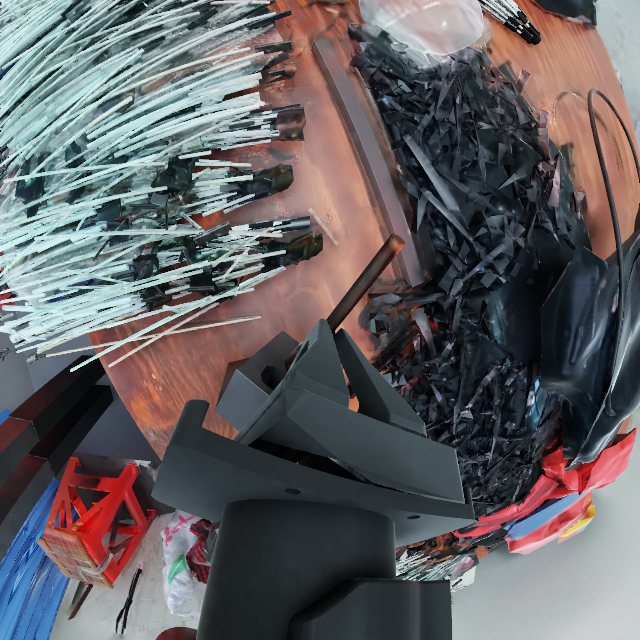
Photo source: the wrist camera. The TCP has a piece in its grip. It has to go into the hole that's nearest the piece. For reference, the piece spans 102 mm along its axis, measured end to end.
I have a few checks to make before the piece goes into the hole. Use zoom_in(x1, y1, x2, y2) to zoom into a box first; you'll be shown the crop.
zoom_in(220, 290, 360, 430)
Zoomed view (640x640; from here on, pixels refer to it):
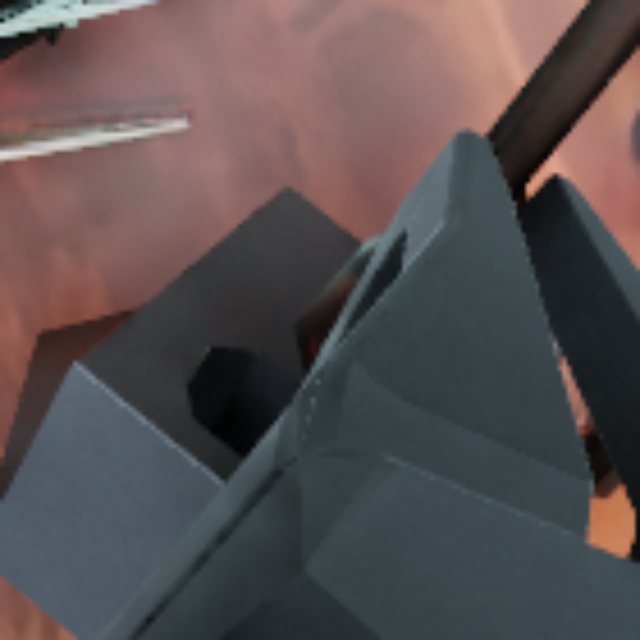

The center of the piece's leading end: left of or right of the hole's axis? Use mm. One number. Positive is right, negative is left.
7.3

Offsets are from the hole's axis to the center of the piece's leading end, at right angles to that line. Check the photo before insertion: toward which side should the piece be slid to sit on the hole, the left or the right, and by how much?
The left, 7.3 mm

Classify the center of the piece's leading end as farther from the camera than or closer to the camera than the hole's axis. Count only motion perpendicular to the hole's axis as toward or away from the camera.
farther

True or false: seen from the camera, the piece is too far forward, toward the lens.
False

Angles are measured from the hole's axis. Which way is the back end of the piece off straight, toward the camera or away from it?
Toward the camera, by 6°.

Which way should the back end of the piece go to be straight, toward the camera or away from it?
Away from the camera, by 6°.

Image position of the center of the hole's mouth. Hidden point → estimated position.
x=251, y=402

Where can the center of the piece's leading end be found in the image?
x=340, y=369

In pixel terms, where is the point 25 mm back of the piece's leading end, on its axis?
x=429, y=258

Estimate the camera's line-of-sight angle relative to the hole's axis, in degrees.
47

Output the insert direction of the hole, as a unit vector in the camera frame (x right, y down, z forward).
[-0.49, 0.71, 0.50]

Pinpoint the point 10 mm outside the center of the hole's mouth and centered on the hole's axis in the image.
x=282, y=357

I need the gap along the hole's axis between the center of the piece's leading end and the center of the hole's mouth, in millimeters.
11.4

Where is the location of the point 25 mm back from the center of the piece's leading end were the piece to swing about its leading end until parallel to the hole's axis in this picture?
x=430, y=244

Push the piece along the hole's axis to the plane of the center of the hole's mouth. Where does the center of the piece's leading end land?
x=304, y=419
